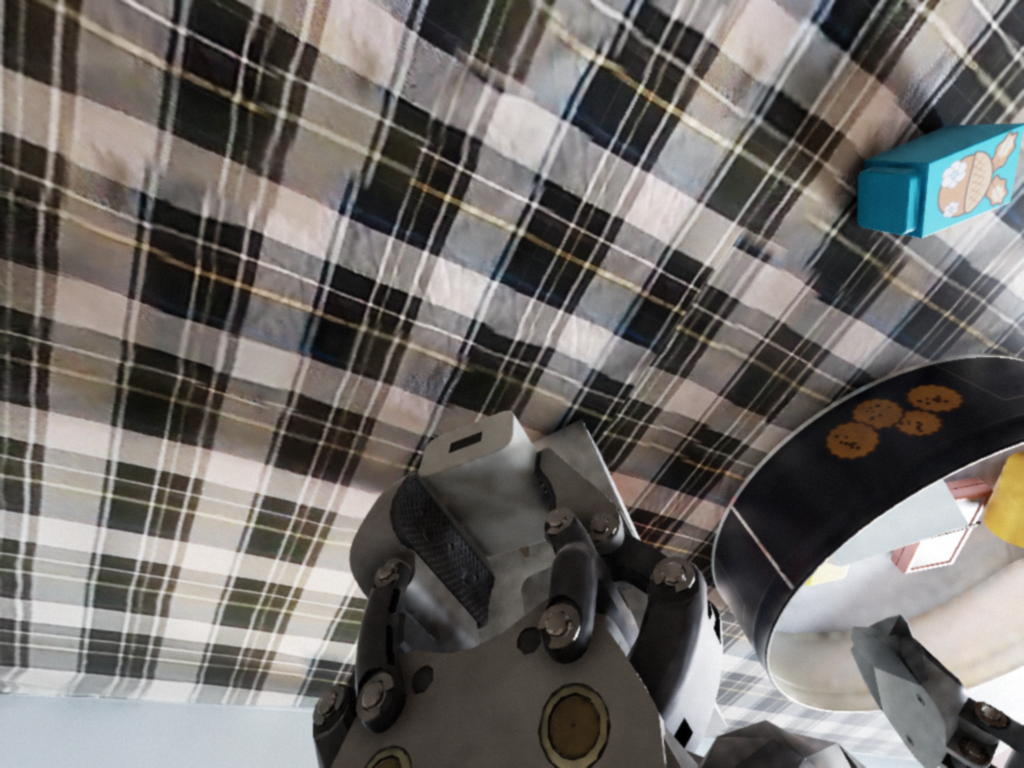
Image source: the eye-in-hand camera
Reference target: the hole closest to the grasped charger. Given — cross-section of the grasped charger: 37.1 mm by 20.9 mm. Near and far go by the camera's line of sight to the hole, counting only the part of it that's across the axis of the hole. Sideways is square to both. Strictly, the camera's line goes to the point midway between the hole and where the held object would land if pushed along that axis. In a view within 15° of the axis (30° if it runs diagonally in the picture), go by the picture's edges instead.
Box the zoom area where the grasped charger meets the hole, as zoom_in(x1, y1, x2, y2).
zoom_in(400, 390, 690, 680)
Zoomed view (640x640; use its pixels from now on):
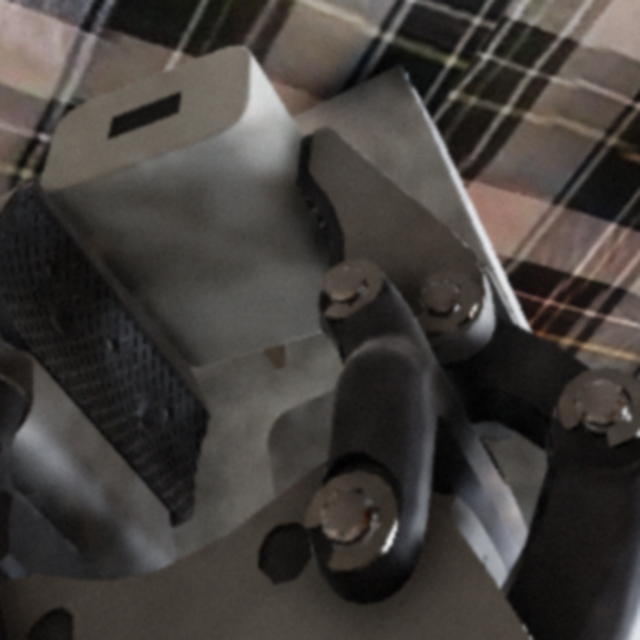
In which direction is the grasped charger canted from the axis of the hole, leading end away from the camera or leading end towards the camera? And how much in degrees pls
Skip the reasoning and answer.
0°
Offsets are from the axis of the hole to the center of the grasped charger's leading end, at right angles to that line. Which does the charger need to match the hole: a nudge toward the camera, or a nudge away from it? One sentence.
It needs a nudge toward the camera.
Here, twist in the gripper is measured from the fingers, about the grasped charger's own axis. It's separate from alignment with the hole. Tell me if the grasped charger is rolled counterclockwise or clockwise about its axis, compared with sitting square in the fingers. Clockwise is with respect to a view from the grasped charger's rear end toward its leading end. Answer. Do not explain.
clockwise
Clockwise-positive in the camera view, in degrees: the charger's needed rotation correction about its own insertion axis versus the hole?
-9°
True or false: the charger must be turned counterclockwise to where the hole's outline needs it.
True
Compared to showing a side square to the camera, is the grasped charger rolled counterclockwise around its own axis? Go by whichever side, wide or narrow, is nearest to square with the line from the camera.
no
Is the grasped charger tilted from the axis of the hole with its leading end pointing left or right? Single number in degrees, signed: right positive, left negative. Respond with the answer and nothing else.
-1
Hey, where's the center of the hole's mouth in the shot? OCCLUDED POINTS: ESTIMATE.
[370, 433]
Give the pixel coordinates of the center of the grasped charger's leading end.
[312, 349]
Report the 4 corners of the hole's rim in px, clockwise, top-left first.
[263, 420], [452, 336], [494, 448], [281, 538]
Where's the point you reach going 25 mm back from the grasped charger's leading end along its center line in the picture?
[253, 267]
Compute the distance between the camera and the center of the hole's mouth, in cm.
18.7 cm
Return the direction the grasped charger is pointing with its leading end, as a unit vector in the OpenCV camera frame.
[0.45, 0.76, 0.47]
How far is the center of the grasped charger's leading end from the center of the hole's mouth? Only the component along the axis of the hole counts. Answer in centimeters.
0.3 cm
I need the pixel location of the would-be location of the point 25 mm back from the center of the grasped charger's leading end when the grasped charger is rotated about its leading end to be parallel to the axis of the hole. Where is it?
[251, 269]
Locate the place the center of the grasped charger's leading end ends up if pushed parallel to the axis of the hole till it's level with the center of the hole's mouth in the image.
[319, 359]
